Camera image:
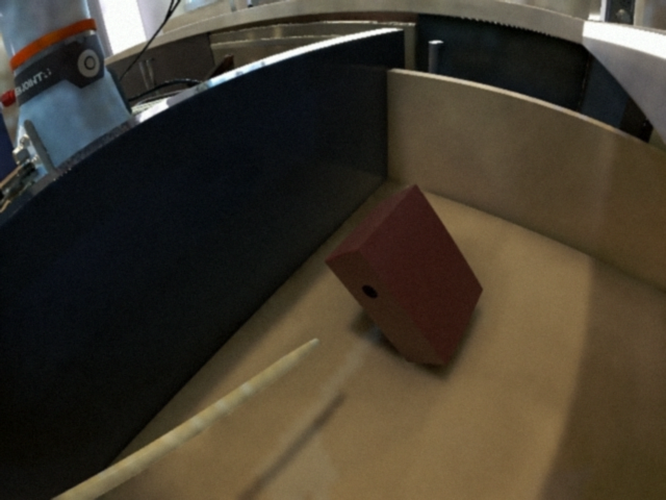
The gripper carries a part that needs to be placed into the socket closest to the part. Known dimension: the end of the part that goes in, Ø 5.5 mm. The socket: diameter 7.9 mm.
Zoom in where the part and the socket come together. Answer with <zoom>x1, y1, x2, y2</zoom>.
<zoom>250, 260, 410, 420</zoom>
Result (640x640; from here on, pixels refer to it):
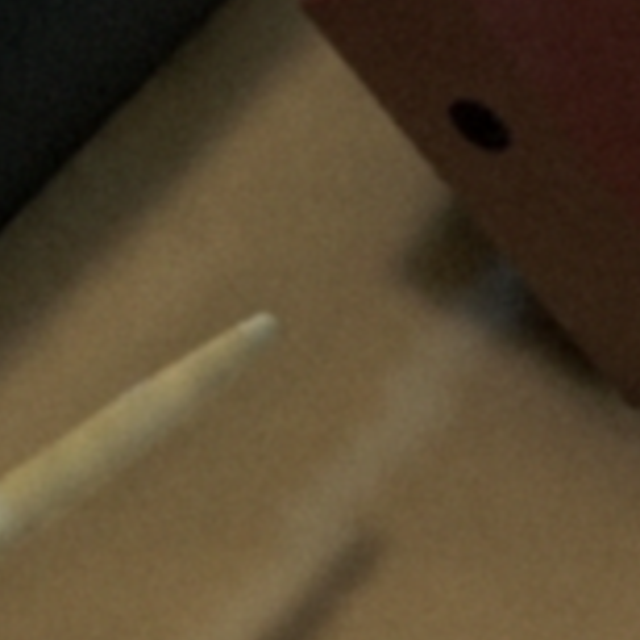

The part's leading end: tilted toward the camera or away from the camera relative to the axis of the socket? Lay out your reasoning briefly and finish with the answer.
If it were straight, the part would be seen about 72° from end-on
It's seen about 61° from end-on
Its back end leans 72 - 61 = 11° toward the camera, so its leading end points away from the camera
So: away

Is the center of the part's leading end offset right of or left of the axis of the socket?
left

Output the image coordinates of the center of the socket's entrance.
(479, 126)

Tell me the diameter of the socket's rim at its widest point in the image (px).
72 px

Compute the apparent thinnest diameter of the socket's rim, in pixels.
37 px

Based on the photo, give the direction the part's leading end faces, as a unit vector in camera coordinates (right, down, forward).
[0.67, -0.37, 0.64]

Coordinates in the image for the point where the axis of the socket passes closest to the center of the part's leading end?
(300, 350)
